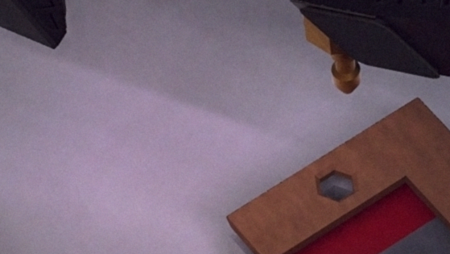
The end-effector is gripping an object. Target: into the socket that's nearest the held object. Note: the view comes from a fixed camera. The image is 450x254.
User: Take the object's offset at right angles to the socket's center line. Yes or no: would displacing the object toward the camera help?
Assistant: Yes
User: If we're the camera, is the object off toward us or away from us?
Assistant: away from us
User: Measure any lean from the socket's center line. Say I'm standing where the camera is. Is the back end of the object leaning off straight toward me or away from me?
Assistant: Toward
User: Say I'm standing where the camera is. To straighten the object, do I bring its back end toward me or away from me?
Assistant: Away
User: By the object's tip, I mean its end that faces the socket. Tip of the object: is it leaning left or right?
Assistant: Right.
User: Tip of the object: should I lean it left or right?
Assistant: Left.
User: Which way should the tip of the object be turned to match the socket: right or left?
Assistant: Left
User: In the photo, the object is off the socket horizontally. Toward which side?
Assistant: The right side
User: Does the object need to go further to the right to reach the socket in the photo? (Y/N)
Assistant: N
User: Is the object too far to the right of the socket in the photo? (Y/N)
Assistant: Y
